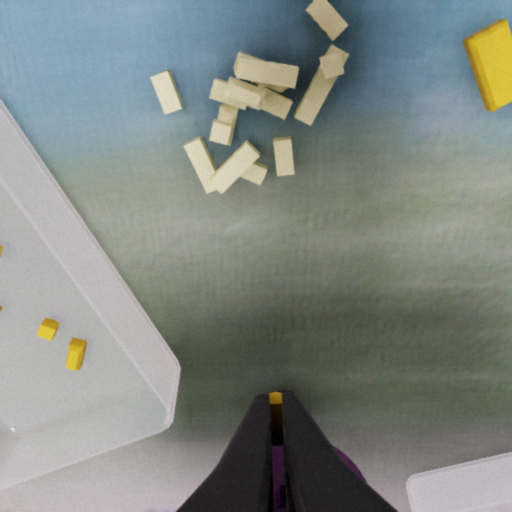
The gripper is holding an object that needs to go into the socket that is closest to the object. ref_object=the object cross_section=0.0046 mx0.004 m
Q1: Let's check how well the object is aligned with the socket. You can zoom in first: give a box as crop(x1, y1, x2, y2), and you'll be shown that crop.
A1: crop(200, 332, 380, 512)
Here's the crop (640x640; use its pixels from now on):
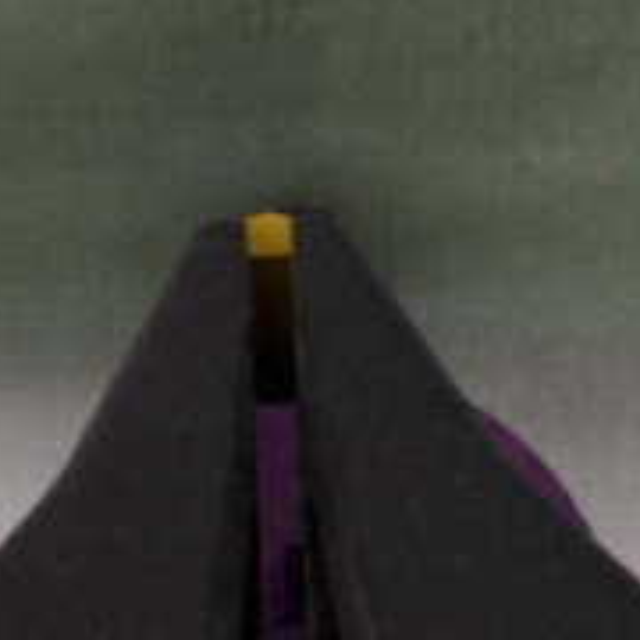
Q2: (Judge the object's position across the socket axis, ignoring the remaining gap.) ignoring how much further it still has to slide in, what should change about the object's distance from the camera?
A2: make it closer
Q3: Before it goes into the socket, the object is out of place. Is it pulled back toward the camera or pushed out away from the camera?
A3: Pushed out
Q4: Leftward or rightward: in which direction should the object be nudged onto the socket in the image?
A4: Rightward
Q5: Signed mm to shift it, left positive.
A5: -2 mm
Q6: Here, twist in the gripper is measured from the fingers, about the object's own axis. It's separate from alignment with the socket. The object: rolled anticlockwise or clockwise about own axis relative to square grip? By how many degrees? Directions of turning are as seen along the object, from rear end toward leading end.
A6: 0°
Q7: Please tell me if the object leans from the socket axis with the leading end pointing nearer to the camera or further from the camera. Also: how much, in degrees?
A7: 1° nearer
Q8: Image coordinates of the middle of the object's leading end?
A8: (274, 376)
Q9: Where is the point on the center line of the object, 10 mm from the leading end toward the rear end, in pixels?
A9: (269, 255)
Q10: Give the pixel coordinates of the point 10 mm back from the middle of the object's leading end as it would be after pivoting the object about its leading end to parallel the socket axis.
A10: (268, 258)
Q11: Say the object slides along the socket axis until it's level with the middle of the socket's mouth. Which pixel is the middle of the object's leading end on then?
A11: (280, 518)
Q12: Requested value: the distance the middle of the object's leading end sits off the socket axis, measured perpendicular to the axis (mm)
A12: 5
